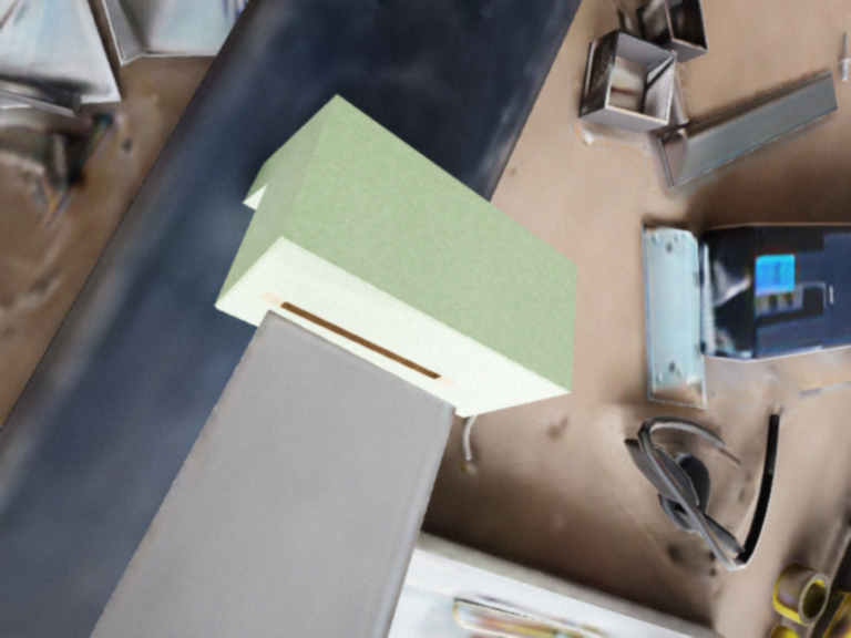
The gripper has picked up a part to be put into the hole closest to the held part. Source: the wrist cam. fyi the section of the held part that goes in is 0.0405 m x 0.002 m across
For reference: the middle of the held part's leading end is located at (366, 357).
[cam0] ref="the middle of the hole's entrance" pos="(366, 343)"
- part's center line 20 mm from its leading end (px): (326, 458)
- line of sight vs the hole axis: 66°
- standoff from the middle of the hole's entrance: 10.4 mm
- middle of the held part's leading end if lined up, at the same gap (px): (355, 386)
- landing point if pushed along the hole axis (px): (379, 311)
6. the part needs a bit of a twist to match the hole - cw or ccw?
cw
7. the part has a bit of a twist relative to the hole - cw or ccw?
ccw
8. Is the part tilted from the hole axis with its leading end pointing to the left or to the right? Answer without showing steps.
right
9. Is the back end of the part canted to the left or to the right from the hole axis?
left
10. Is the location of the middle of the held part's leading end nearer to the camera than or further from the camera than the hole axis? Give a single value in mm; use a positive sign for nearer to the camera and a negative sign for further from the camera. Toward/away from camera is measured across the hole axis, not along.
16.8
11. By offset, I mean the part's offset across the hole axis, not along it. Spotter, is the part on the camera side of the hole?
Yes
